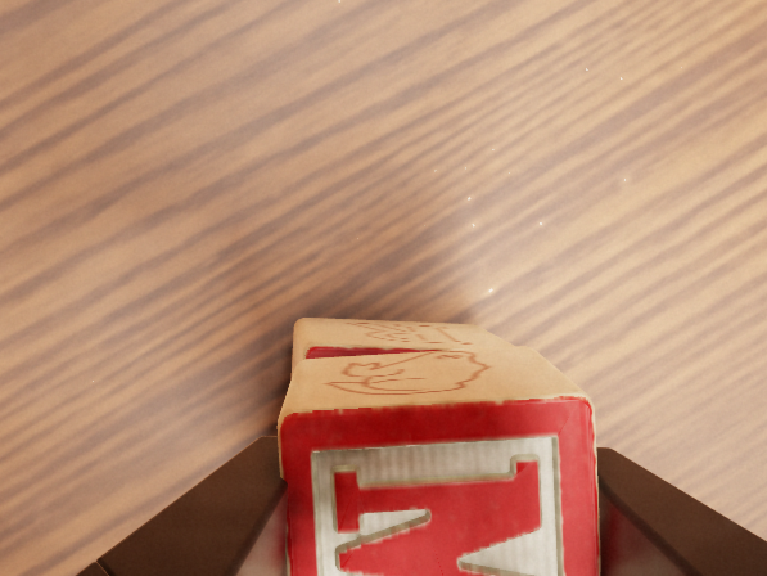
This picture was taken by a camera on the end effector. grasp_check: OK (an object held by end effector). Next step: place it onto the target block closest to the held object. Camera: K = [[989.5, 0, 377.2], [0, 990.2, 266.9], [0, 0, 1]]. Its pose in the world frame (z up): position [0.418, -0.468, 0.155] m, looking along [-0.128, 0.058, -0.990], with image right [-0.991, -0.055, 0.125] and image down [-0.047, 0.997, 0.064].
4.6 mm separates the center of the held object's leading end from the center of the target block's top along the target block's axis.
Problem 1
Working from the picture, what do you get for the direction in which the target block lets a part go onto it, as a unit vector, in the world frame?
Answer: [0.00, 0.00, -1.00]

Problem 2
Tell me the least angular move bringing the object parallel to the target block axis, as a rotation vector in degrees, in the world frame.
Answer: [1, -6, 0]

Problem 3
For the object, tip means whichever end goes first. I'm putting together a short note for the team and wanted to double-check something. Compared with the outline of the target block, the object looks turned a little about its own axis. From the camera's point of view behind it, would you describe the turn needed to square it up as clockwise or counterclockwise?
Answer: Clockwise

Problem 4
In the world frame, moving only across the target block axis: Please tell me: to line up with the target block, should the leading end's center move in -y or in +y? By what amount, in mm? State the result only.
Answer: +y, 0.2 mm

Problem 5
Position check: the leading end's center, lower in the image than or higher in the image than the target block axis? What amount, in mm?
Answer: Higher, 0.2 mm

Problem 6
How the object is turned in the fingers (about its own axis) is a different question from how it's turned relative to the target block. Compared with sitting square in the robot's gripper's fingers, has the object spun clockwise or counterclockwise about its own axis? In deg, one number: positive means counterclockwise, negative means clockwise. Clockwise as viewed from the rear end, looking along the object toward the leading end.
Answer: +5
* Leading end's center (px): x=421, y=470
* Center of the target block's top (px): x=414, y=462
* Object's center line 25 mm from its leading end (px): x=439, y=540
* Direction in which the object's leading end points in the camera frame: [-0.03, -0.07, 1.00]
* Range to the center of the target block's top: 13.0 cm
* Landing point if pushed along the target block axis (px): x=415, y=461
